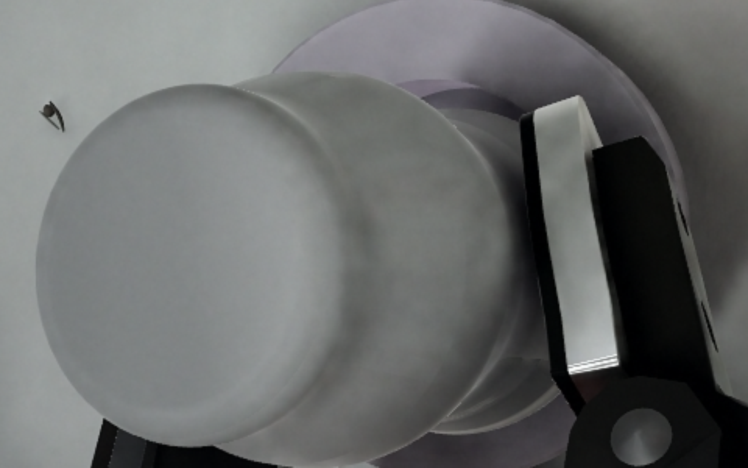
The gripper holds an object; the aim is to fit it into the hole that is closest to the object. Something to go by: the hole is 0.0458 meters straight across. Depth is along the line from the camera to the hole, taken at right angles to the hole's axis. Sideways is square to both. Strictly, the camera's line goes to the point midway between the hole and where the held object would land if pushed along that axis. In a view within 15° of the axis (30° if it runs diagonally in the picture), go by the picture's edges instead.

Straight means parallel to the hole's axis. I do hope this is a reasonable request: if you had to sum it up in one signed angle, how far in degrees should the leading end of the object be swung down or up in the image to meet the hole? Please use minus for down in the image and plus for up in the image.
+7°
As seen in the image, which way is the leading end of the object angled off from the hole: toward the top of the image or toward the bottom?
bottom
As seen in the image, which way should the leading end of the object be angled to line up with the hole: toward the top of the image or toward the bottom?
top
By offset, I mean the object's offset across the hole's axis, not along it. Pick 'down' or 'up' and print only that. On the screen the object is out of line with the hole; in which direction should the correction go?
up
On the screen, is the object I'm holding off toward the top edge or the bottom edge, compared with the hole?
bottom
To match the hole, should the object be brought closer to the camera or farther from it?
Farther
